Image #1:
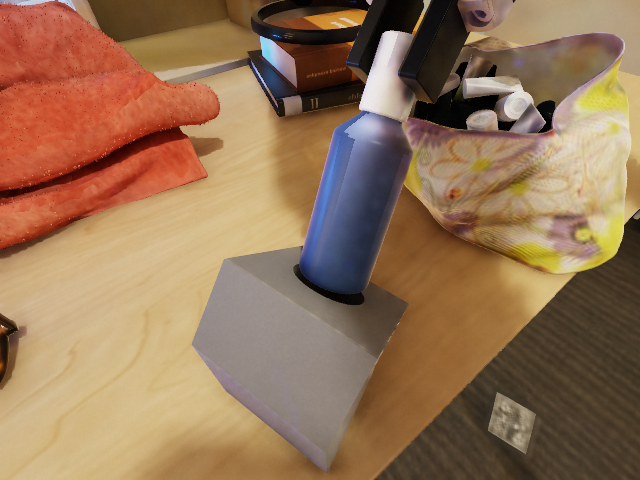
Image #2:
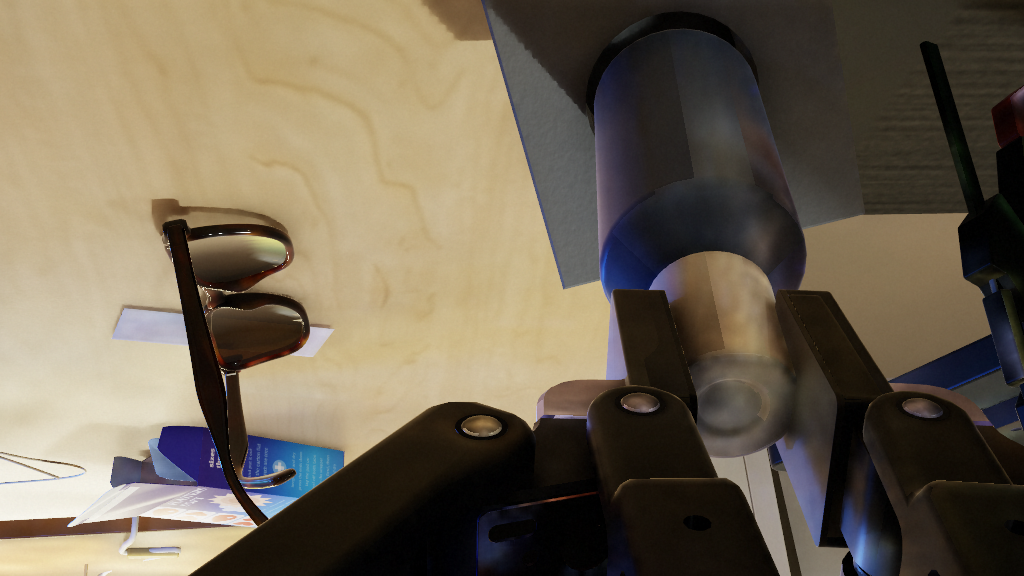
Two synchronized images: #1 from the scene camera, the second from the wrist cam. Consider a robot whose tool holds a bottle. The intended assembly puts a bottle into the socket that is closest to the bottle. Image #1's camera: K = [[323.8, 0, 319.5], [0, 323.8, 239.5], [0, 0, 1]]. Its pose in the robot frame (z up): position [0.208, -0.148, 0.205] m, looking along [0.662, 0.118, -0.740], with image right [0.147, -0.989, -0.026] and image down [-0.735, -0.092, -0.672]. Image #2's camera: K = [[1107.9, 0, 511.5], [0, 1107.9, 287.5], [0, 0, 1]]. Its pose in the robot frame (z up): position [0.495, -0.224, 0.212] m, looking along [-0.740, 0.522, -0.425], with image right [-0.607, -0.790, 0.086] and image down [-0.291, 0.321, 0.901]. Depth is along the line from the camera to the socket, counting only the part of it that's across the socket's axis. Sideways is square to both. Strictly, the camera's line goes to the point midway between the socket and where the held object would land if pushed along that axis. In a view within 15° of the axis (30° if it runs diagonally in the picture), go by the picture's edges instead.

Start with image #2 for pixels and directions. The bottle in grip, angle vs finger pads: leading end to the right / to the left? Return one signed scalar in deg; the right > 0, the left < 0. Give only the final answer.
0
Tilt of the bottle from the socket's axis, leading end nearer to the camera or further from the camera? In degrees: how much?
Nearer, 8°
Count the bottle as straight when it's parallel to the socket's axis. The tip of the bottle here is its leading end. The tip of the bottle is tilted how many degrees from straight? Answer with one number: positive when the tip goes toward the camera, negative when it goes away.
+8°
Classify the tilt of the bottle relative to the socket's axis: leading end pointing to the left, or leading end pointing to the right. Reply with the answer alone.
Right
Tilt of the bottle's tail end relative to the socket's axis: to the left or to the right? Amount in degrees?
Left, 6°
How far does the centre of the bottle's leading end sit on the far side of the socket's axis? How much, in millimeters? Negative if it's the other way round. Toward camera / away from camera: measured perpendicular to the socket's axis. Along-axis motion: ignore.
-0.3
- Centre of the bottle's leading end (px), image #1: (332, 276)
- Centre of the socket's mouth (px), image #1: (329, 282)
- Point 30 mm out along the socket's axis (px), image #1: (354, 229)
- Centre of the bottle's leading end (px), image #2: (674, 100)
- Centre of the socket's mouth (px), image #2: (672, 97)
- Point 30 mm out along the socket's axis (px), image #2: (691, 134)
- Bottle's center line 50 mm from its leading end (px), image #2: (698, 214)
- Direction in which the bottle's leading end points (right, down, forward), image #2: [0.03, -0.56, 0.83]
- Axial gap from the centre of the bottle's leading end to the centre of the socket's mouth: 3.8 mm
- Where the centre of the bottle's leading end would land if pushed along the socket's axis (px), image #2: (672, 95)
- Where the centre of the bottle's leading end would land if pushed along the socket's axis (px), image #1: (329, 282)
